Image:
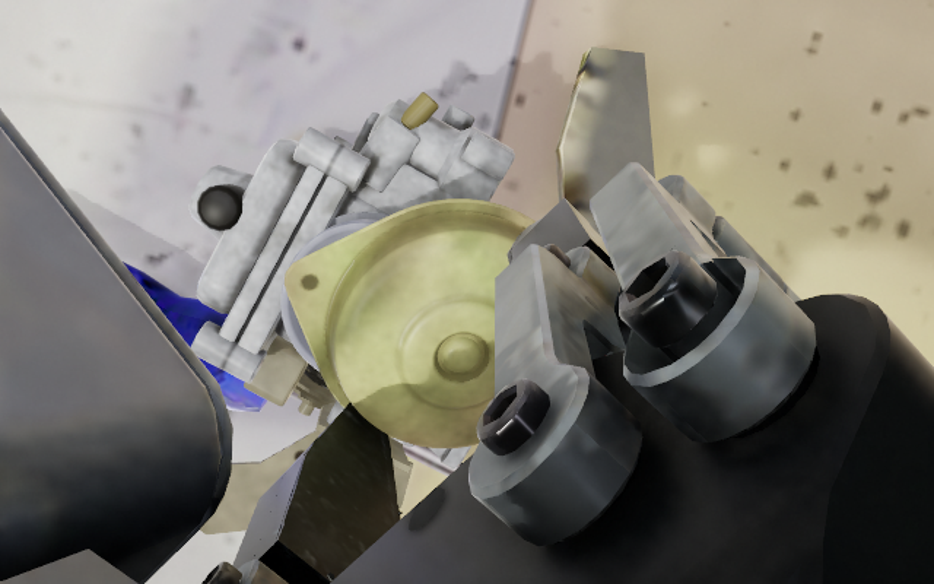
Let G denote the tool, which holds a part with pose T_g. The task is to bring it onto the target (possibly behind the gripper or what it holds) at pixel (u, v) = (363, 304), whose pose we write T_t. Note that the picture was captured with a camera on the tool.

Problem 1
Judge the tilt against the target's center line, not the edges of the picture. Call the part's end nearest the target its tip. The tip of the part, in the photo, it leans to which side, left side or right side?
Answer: left
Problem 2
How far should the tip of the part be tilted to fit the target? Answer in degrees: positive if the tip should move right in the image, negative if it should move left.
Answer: +9°
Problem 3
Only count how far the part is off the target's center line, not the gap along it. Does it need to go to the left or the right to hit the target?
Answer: left
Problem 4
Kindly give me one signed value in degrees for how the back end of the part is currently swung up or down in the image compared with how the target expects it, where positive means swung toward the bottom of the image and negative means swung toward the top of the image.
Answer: +17°
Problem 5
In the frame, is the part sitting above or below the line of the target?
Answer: Below
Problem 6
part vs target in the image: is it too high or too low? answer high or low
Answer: low
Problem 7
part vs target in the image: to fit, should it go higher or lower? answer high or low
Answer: high
